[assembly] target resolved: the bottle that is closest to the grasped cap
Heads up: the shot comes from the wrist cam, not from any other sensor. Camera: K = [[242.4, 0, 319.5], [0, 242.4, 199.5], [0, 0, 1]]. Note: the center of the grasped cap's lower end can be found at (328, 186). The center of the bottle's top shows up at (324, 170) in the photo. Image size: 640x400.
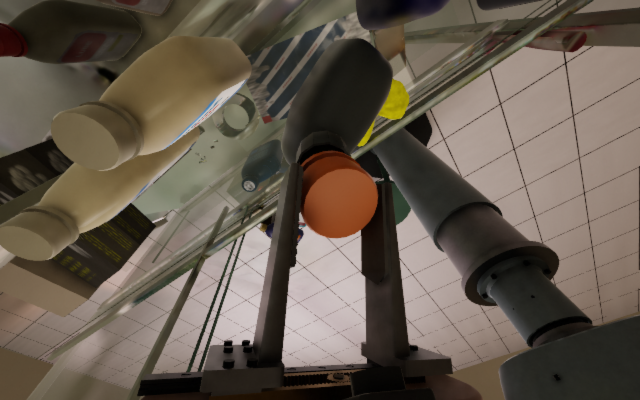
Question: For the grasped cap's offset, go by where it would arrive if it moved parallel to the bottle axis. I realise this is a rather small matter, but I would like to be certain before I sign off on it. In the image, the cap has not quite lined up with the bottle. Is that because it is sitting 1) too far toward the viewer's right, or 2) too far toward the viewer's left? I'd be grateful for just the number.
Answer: 1

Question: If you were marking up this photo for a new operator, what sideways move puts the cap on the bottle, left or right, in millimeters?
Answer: Left, 1.1 mm

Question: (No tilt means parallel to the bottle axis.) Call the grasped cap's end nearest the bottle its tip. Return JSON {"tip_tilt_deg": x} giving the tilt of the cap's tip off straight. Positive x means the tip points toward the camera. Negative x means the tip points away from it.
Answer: {"tip_tilt_deg": -7}

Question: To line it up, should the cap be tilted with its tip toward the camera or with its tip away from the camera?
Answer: Tilt it 7° with its tip toward the camera.

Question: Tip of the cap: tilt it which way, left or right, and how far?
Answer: 11° to the right

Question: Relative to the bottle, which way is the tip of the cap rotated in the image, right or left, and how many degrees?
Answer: Left, 11 degrees

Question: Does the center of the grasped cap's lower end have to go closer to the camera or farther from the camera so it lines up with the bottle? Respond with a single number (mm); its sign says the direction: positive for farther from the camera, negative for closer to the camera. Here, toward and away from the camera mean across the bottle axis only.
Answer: -3.4

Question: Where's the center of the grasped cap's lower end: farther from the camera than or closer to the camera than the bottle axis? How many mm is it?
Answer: 3.4 mm farther

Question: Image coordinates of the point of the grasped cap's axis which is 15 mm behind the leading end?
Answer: (335, 196)

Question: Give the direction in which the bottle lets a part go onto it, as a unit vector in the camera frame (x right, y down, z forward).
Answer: [-0.05, -0.54, 0.84]

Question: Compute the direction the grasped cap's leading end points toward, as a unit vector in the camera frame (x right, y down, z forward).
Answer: [-0.22, -0.40, 0.89]

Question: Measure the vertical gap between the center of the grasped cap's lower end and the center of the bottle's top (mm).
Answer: 17.3

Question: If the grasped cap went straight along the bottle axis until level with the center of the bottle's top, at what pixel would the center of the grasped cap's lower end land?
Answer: (326, 174)

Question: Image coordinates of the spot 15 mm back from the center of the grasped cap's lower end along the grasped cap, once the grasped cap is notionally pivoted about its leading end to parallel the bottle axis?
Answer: (330, 199)

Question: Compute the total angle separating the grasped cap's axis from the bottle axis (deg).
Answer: 13
